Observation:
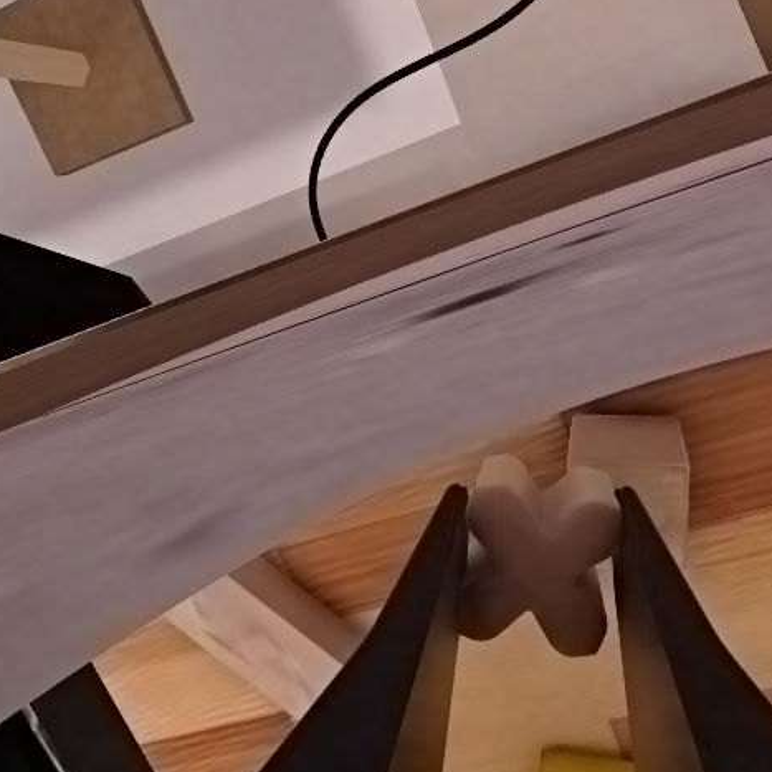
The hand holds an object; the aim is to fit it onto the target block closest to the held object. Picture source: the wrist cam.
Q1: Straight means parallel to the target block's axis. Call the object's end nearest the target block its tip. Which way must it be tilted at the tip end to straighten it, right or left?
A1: right

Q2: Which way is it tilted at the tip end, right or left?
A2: left

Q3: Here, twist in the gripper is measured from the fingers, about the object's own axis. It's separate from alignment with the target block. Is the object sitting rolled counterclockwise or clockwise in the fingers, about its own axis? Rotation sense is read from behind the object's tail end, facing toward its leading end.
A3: Clockwise

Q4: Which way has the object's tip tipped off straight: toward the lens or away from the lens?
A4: Away from the lens, by 15°.

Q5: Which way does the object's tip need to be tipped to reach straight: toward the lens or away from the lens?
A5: Toward the lens, by 15°.

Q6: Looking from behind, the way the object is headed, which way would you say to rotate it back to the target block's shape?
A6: Counterclockwise.

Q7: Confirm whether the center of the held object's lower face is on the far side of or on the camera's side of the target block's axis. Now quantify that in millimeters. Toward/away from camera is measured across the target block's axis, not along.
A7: Camera's side, 18.8 mm
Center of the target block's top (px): (627,518)
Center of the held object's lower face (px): (537,524)
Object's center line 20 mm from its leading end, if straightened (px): (525,591)
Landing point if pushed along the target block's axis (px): (551,444)
